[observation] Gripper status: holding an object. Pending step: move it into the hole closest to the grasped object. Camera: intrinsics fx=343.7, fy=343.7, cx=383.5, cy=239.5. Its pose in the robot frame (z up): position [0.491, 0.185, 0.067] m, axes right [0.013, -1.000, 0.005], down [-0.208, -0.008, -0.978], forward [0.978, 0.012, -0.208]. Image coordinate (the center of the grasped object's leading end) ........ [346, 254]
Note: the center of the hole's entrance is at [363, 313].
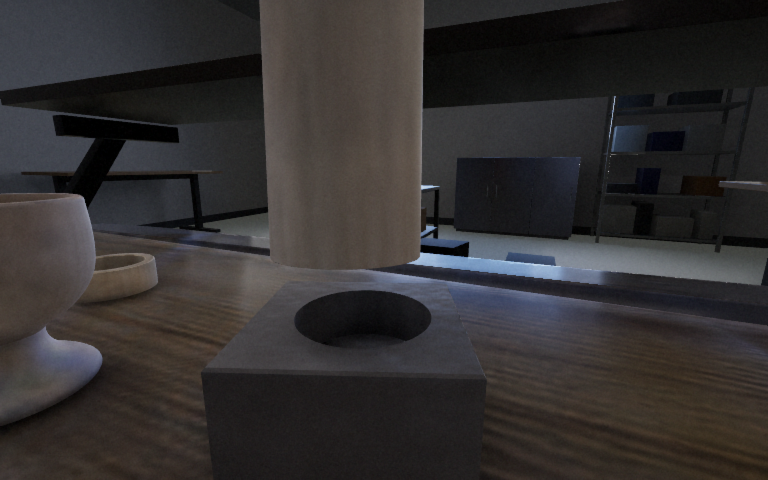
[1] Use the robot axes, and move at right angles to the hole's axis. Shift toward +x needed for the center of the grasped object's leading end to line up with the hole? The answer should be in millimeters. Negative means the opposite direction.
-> 5.5
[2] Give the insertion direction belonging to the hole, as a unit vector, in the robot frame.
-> [0.00, 0.00, -1.00]
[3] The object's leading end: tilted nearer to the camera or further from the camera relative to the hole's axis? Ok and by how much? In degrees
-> nearer, 5°
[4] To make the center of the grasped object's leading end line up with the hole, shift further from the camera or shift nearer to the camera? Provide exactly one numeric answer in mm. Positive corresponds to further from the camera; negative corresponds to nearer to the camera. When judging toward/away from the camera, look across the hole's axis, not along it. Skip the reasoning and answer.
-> 5.2
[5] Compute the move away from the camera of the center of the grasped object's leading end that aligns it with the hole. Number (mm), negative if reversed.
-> 5.2
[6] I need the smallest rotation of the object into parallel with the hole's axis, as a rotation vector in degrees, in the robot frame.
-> [0, -5, 0]
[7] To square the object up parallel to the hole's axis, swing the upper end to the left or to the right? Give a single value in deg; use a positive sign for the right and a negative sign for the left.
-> 0
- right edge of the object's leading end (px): [419, 253]
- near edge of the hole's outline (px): [365, 348]
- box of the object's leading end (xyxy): [270, 244, 419, 270]
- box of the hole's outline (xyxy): [294, 290, 430, 348]
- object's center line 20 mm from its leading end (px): [346, 154]
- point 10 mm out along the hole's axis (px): [363, 272]
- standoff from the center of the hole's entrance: 15.5 mm
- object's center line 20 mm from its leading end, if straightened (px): [345, 154]
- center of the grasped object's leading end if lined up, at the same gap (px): [363, 248]
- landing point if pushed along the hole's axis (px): [348, 324]
